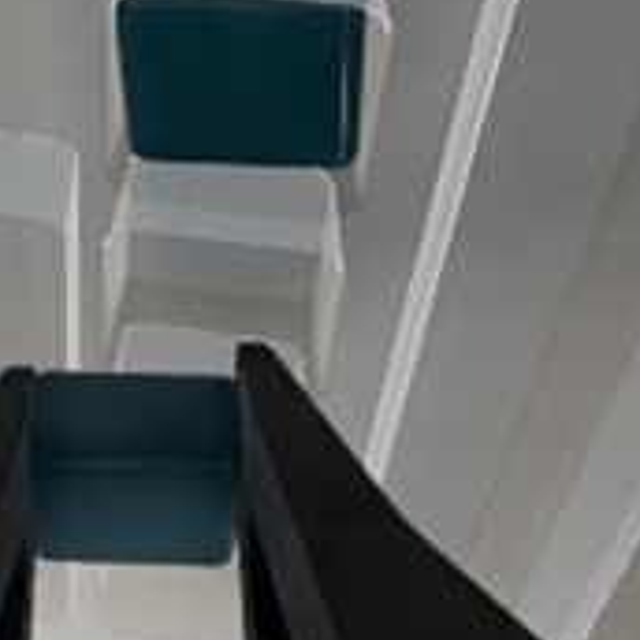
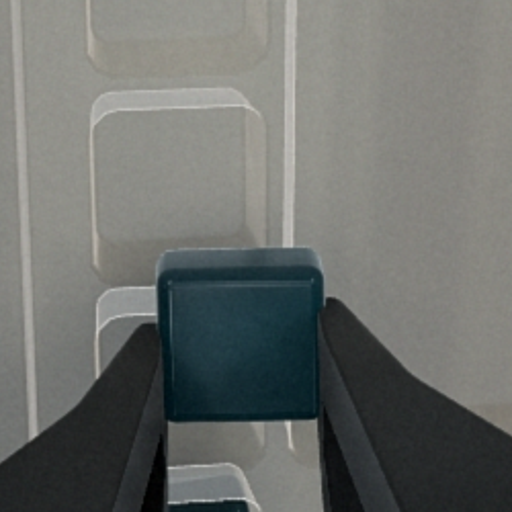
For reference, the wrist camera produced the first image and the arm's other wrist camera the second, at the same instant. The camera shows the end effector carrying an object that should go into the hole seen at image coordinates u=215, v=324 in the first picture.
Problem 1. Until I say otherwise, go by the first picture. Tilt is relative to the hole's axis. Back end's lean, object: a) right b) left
a
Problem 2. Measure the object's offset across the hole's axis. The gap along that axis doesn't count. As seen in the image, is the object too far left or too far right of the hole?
Too far left
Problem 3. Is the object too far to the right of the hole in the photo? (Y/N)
N
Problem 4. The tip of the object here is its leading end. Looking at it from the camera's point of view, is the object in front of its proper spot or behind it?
behind
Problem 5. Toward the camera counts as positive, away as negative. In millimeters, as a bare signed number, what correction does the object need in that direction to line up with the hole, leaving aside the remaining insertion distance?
12.3
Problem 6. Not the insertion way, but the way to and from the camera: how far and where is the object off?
12.3 mm too far from the camera
